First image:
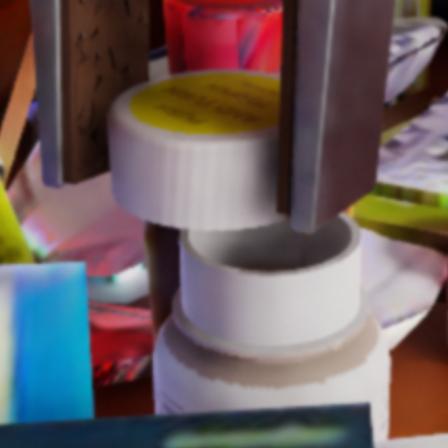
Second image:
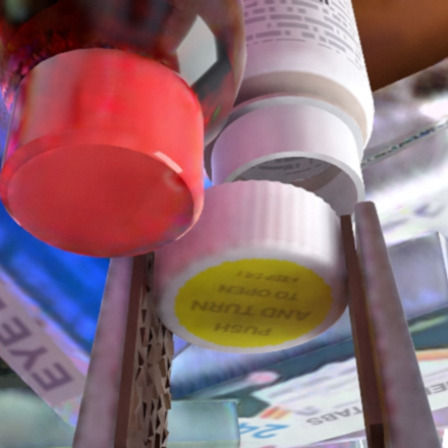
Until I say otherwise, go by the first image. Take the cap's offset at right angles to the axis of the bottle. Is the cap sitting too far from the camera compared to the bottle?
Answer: Yes
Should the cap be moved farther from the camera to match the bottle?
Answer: No
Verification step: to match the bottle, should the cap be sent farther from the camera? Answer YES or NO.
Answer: NO
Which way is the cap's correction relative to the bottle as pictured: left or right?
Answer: Right
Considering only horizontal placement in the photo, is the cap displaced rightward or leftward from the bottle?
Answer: It's displaced leftward.
